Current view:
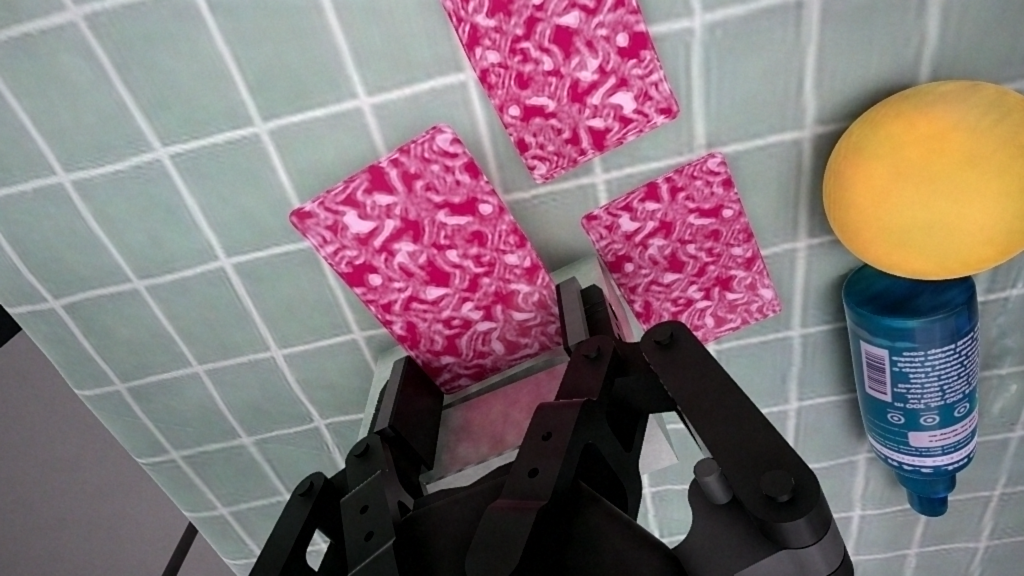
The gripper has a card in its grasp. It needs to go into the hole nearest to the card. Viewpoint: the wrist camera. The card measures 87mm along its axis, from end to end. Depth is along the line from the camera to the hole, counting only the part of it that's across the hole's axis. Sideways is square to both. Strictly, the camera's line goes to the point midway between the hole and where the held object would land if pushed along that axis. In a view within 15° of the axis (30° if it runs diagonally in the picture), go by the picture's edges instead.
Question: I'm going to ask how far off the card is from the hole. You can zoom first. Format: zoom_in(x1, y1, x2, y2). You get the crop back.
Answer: zoom_in(260, 40, 680, 460)
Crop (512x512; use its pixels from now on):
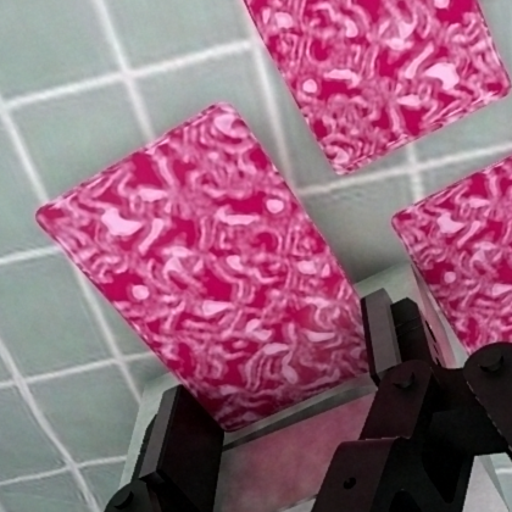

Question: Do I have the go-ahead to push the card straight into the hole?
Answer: No. Tilt the card's rear end 2° further from the camera, pivoting on its leading end. Move the card 11.6 mm to the left. Then slide it straight in.

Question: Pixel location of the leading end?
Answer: (310, 398)

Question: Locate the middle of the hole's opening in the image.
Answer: (279, 423)

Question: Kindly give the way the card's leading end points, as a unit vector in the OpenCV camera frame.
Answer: [0.48, 0.70, 0.53]

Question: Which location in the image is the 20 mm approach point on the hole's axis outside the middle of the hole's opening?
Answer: (243, 376)

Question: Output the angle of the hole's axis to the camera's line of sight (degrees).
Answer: 54°

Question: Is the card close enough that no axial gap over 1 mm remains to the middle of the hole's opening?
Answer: Yes

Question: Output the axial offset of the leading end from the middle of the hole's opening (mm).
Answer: 0.3 mm

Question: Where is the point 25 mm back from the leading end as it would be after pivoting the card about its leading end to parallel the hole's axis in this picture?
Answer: (267, 337)

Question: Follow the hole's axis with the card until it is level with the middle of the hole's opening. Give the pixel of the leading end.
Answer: (311, 399)
